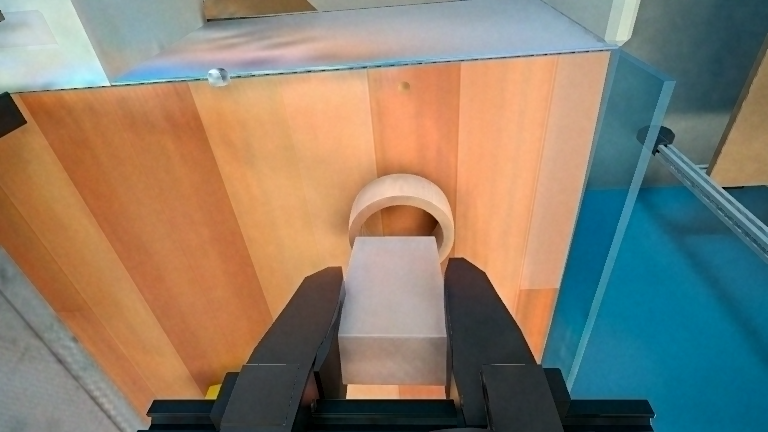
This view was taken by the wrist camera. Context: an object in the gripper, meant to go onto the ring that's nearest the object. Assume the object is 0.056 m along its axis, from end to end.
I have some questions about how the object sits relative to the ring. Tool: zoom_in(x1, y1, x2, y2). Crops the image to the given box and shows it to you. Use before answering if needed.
zoom_in(190, 102, 520, 432)
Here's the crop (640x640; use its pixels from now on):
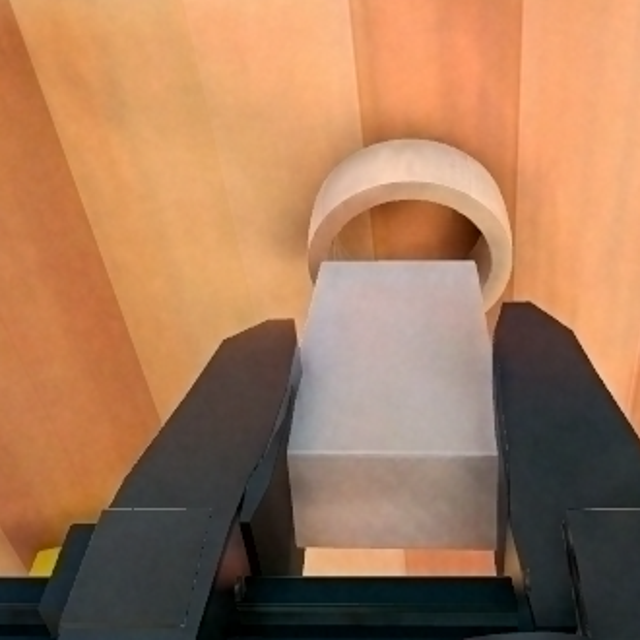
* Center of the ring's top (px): (409, 266)
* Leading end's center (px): (398, 331)
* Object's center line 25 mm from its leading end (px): (396, 408)
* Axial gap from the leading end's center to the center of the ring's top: 11 mm
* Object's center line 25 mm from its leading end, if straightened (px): (399, 439)
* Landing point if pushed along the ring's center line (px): (398, 293)
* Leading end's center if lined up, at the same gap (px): (410, 304)
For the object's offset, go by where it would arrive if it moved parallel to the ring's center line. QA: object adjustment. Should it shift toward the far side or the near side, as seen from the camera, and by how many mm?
Near side, 7 mm
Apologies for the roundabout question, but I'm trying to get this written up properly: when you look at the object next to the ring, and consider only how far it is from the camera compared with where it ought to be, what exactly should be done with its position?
Move it closer to the camera
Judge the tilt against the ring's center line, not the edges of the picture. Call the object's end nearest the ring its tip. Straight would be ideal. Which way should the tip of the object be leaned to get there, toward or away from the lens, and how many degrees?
Toward the lens, 16°
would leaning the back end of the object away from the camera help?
yes
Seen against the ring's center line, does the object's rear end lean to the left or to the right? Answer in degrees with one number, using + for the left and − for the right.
1
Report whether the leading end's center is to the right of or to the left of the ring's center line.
Left
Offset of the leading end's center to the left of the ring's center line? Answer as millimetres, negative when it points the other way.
2
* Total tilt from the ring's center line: 16°
